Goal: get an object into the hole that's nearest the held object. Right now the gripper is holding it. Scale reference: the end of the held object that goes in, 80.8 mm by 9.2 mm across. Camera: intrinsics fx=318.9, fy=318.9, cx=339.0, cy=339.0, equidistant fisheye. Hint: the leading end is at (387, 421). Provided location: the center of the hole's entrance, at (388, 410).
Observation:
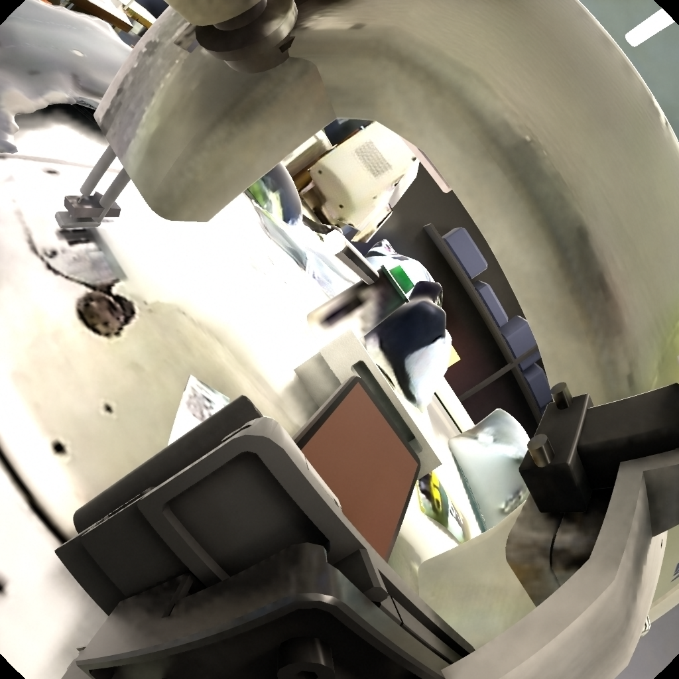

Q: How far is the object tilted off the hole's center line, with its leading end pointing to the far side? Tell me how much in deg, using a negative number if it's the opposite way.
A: -10
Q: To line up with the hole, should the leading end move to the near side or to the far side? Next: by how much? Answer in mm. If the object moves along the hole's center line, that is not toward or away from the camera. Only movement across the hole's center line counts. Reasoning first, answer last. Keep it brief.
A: Leading end at (387, 421), hole at (388, 410)
Gap along the axis ≈ 13.8 mm
Pushed straight in, it lands at (385, 416)
Its miss has a component of 4.8 px to the far side
Scale that way ≈ 1.34 px/mm
Offset = 4.8 / 1.34 = 3.6 mm
Answer: near side, 3.6 mm
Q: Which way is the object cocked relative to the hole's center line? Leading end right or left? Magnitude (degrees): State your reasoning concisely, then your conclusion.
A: Leading end at (387, 421)
50 mm back along its center line: (362, 468)
If it were straight, that would be at (395, 446)
The difference has a component of 39.0 px left
At about 1.88 px/mm, that's 39.0 / 1.88 = 20.7 mm
Its tail end leans asin(20.7 / 50) = 24° that way, so its leading end points right
Answer: right, 24 deg
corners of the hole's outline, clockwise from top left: (349, 367), (362, 358), (424, 449), (412, 457)
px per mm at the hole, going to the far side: 1.3
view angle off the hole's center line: 15 deg
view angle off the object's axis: 36 deg
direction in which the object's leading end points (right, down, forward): [0.39, -0.31, 0.87]
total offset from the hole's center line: 4.7 mm
